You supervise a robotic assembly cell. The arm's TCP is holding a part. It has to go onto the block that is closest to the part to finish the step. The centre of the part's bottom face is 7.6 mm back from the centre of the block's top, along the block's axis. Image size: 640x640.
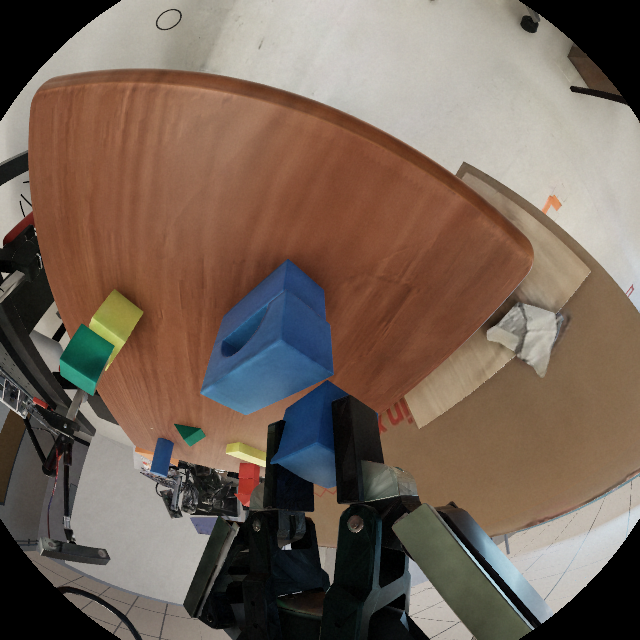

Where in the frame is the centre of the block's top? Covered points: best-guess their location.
[259, 387]

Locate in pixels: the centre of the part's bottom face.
[331, 411]

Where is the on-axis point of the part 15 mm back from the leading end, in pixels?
[327, 440]

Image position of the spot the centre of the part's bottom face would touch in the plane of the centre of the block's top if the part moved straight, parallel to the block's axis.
[330, 396]

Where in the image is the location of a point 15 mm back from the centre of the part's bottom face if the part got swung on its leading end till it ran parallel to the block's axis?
[332, 443]

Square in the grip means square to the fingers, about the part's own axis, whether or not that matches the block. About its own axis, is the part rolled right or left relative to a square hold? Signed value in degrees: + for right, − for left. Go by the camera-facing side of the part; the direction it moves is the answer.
-12

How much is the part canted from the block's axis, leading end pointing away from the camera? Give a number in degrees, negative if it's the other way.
+11

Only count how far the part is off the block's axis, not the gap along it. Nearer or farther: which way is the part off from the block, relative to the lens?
Farther

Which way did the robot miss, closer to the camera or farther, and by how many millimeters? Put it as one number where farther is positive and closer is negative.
+6 mm

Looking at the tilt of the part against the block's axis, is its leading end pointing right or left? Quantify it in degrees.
10° right

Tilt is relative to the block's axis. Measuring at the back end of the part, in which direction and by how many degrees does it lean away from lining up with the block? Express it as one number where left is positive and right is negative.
+10°

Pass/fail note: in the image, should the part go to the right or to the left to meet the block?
To the left

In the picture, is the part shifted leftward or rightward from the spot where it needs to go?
It's shifted rightward.

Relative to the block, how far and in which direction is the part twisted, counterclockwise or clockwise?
It's twisted 10° counterclockwise.
